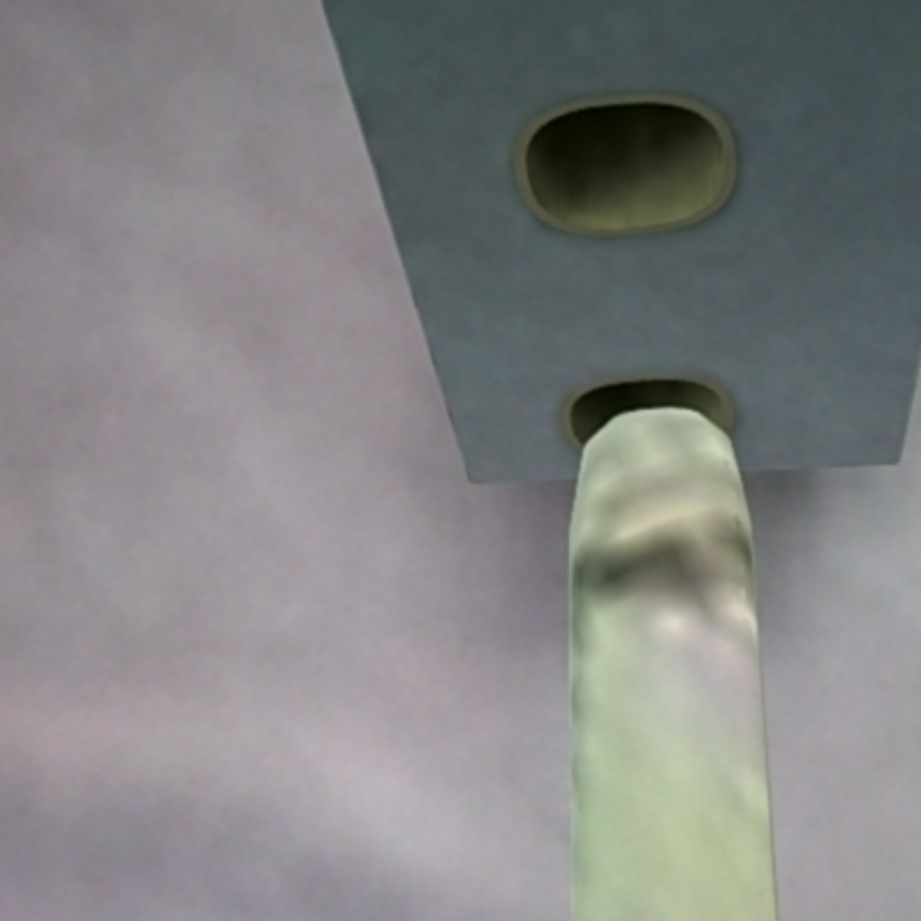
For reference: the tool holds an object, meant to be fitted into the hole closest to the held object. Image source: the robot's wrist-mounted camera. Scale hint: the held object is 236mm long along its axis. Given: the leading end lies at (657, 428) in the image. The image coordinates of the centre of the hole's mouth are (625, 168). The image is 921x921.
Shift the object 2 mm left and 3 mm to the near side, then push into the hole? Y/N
No. That move goes the wrong way. Tilt the object's tail end 5° to the near side, pivoting on its leading end. Shift the object 2 mm left and 3 mm to the far side. Then push it straight in.
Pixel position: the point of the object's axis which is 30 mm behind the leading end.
(670, 772)
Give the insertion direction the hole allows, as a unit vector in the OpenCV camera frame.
[-0.03, -0.91, 0.42]
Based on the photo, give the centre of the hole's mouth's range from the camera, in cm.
13.4 cm
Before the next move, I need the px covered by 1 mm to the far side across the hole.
8.4
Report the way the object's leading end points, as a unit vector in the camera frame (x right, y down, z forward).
[-0.04, -0.94, 0.33]
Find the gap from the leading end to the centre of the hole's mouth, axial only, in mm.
33 mm
